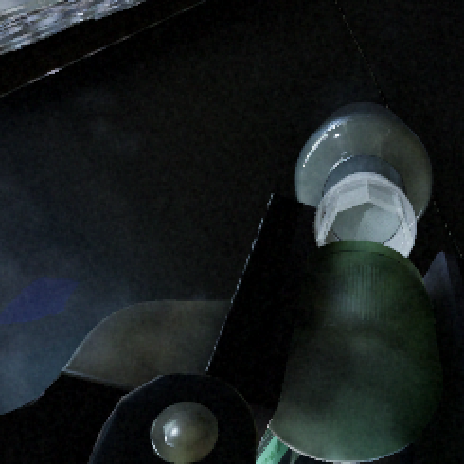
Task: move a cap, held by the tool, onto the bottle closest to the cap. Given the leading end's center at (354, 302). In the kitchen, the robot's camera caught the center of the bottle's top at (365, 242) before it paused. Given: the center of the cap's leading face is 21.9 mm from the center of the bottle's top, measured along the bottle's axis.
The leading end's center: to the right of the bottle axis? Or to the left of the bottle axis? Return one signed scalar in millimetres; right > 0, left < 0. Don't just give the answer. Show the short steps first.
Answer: Leading end at (354, 302), bottle at (365, 242)
Gap along the axis ≈ 21.9 mm
Pushed straight on, it lands at (355, 257)
Its miss has a component of 10.0 px left
Scale that way ≈ 4.68 px/mm
Offset = 10.0 / 4.68 = 2.1 mm
=> -2.1
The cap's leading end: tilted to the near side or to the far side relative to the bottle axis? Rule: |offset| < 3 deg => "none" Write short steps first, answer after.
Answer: Leading end at (354, 302)
20 mm back along its center line: (350, 400)
If it were straight, that would be at (351, 371)
The difference has a component of 31.5 px to the far side
At about 7.07 px/mm, that's 31.5 / 7.07 = 4.5 mm
Its tail end leans asin(4.5 / 20) = 13° that way, so its leading end points to the near side
=> Near side
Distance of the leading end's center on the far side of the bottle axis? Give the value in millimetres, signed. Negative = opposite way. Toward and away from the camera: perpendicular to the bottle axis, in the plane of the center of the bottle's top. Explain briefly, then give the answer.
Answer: Leading end at (354, 302), bottle at (365, 242)
Gap along the axis ≈ 21.9 mm
Pushed straight on, it lands at (355, 257)
Its miss has a component of 14.9 px to the far side
Scale that way ≈ 4.49 px/mm
Offset = 14.9 / 4.49 = 3.3 mm
=> +3.3
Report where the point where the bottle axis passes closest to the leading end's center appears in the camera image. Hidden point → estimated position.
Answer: (366, 283)
